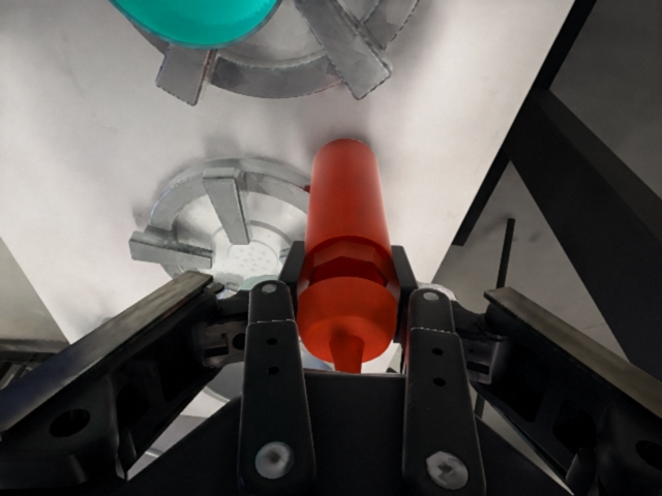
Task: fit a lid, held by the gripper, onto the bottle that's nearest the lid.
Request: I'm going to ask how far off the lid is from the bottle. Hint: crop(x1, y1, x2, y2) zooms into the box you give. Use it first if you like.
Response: crop(260, 230, 470, 440)
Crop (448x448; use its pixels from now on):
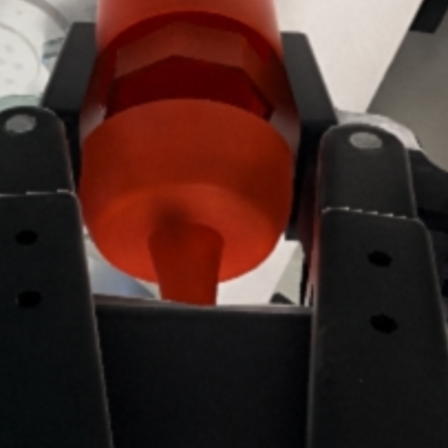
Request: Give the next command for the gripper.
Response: It's lined up and straight, so push it straight on.
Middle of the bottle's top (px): (187, 115)
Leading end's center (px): (184, 171)
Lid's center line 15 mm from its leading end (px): (183, 253)
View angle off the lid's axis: 52.2°
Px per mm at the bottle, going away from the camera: 3.8
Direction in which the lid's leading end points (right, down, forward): [0.04, -0.68, 0.74]
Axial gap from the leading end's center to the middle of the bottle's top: 10.6 mm
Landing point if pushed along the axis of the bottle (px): (186, 121)
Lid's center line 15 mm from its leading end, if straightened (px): (181, 254)
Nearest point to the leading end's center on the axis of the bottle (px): (185, 166)
